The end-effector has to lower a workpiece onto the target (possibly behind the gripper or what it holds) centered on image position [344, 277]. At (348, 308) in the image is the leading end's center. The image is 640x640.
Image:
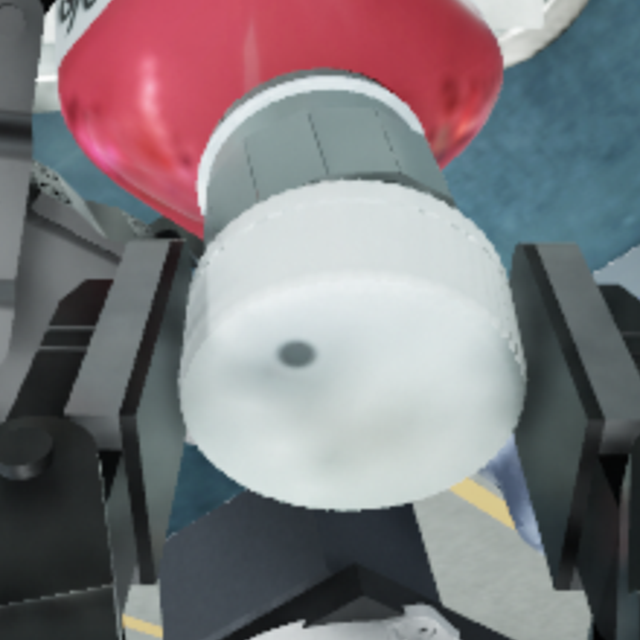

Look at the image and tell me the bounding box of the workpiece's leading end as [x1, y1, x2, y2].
[189, 176, 507, 414]
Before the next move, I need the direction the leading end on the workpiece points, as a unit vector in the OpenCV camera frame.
[0.00, -0.68, 0.73]
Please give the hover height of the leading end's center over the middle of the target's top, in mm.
6
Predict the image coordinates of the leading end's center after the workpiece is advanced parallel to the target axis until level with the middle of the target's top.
(338, 277)
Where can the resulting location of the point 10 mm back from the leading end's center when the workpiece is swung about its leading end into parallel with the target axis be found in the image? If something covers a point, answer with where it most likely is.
(364, 366)
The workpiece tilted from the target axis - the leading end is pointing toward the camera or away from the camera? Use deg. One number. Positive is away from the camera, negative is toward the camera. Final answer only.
6
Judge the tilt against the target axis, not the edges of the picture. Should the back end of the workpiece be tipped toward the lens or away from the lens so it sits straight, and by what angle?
Away from the lens, 6°
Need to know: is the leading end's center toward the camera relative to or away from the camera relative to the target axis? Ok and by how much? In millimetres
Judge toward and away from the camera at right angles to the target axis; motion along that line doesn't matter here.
0 mm
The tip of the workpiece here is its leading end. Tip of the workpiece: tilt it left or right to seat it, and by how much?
Left by 9°
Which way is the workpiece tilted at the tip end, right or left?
Right
